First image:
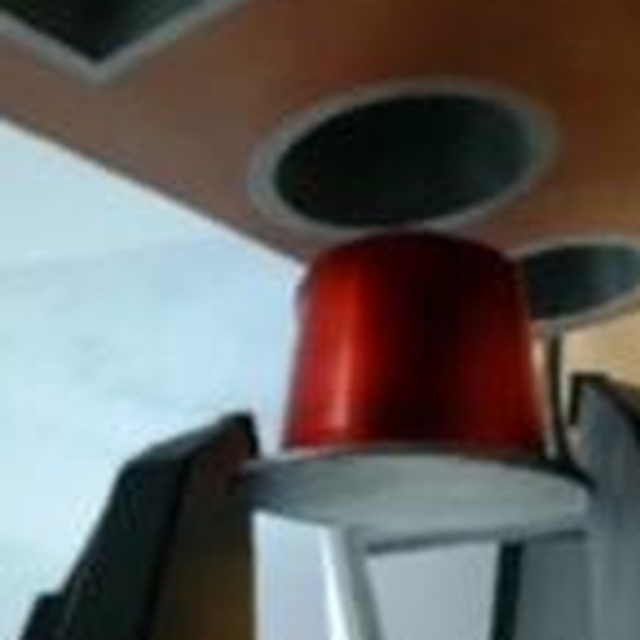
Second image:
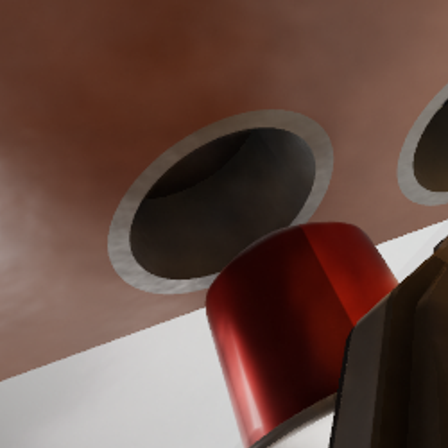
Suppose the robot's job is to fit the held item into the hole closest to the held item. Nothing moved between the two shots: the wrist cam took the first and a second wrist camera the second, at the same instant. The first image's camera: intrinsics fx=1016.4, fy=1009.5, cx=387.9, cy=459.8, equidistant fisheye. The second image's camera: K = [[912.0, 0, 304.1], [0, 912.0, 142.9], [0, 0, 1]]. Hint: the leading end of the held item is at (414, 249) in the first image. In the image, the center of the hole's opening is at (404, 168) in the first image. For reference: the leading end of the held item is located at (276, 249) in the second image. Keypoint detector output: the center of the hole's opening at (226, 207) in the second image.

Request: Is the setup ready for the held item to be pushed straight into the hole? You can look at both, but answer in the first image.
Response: No. Swing the held item's rear end 10 deg right, pivoting on its leading end. Move the held item 4.6 mm towards the camera. Then push it straight in.

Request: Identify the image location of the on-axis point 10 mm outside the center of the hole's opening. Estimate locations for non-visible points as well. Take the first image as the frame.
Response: (419, 250)

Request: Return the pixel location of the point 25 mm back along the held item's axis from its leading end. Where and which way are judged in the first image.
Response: (411, 472)

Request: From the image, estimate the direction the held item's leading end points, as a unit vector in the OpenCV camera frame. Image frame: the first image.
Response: [0.02, -0.97, 0.24]

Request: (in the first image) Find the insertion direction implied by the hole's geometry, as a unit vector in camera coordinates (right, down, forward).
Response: [-0.15, -0.96, 0.23]

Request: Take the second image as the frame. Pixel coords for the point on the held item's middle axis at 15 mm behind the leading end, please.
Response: (321, 347)

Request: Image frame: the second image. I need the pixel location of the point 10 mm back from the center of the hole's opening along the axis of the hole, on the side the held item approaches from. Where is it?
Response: (260, 260)

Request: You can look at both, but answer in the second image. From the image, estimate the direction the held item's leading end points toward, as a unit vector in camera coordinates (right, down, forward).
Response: [-0.39, -0.76, 0.52]

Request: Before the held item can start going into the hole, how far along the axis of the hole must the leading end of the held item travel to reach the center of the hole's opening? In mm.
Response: 7.7 mm

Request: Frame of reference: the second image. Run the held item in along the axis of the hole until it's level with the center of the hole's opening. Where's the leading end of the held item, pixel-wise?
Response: (250, 211)

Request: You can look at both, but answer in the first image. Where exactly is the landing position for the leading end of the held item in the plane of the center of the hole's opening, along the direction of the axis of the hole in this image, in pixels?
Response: (403, 188)

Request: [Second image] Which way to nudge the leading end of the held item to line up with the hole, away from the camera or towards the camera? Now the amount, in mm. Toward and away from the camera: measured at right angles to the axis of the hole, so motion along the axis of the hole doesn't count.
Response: Towards, 3.9 mm

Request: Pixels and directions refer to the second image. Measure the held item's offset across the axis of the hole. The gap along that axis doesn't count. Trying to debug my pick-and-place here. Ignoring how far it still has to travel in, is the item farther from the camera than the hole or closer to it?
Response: Farther
